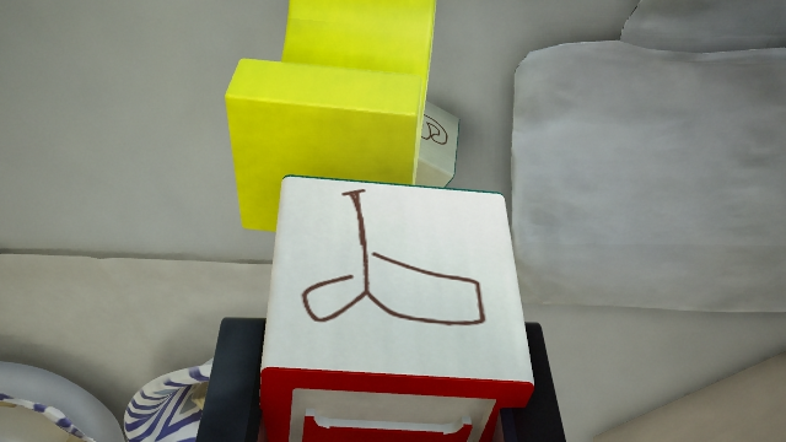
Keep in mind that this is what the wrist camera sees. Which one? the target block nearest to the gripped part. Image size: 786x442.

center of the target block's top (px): [321, 177]
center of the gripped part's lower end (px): [381, 256]
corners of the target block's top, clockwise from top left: [222, 93], [418, 114], [407, 249], [240, 230]
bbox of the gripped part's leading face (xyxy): [275, 173, 505, 323]
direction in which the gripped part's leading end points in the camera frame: [-0.02, -0.73, 0.69]
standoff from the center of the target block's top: 16.3 mm
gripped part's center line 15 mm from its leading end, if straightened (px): [367, 339]
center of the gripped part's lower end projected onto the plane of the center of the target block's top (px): [394, 181]

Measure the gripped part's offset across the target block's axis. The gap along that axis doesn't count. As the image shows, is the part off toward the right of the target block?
Yes

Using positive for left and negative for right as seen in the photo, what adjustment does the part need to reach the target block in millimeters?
+11.5 mm

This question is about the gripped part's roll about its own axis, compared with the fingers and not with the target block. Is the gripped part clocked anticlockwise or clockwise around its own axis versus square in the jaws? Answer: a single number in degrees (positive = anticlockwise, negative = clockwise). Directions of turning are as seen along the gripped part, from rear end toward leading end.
-6

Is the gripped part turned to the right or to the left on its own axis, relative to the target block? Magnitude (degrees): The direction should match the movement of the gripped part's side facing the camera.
right, 5°

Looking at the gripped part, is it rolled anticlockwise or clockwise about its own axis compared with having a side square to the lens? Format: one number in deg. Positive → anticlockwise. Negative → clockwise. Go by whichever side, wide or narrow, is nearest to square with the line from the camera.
-7

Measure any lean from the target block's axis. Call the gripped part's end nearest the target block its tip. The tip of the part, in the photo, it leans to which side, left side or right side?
left

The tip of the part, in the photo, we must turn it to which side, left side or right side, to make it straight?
right

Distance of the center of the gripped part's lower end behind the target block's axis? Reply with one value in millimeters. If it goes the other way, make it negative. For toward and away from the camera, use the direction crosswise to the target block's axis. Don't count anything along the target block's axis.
-2.6
